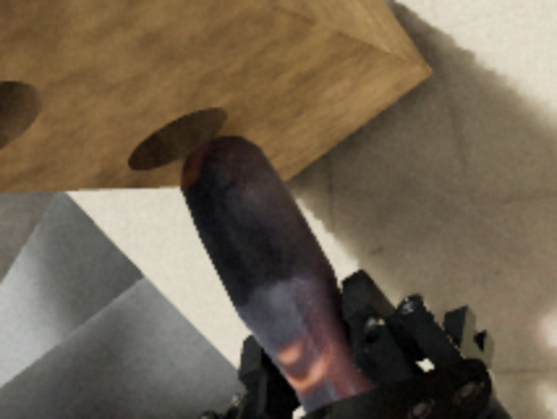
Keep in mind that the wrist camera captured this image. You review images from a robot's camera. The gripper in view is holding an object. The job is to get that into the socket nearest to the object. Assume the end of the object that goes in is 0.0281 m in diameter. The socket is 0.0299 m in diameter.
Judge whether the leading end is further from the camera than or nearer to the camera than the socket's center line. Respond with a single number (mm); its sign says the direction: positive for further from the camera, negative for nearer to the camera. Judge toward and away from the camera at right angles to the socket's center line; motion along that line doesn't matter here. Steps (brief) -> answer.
Leading end at (207, 145), socket at (178, 140)
Gap along the axis ≈ 0.9 mm
Pushed straight in, it lands at (205, 142)
Its miss has a component of 15.5 px further from the camera
Scale that way ≈ 1.16 px/mm
Offset = 15.5 / 1.16 = 13.4 mm
Final answer: 13.4

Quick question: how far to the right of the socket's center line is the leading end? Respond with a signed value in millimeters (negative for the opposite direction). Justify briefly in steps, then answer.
Leading end at (207, 145), socket at (178, 140)
Gap along the axis ≈ 0.9 mm
Pushed straight in, it lands at (205, 142)
Its miss has a component of 22.9 px to the right
Scale that way ≈ 3.63 px/mm
Offset = 22.9 / 3.63 = 6.3 mm
Final answer: 6.3
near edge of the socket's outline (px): (167, 123)
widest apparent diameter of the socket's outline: 112 px
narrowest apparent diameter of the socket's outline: 36 px
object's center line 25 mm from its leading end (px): (249, 221)
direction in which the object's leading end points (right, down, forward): [-0.46, -0.81, 0.36]
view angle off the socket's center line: 71°
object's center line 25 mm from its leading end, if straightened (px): (250, 220)
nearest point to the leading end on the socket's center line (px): (179, 143)
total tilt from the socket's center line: 1°
